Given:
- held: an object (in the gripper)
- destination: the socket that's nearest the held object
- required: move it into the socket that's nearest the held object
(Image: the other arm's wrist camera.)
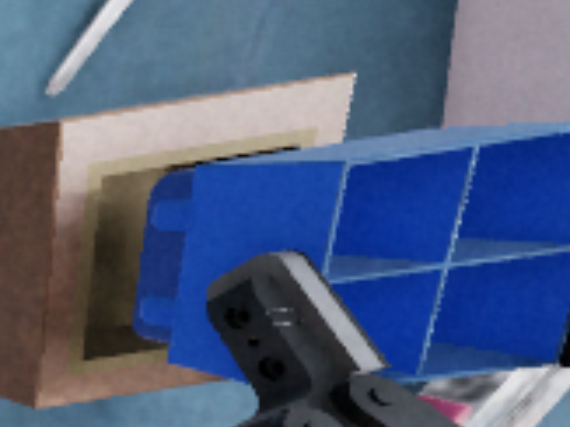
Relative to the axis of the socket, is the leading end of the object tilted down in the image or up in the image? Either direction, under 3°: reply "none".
none
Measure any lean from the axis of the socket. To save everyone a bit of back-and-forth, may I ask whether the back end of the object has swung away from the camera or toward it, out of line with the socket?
Toward
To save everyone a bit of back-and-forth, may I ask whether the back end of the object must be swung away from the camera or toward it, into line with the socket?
Away
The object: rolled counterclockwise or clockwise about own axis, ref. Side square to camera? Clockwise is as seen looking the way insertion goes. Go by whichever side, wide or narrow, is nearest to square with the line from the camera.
counterclockwise
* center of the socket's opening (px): [186, 257]
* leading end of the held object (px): [231, 248]
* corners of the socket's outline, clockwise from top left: [101, 176], [300, 144], [265, 333], [81, 361]
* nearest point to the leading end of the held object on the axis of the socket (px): [227, 260]
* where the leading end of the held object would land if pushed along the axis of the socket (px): [190, 245]
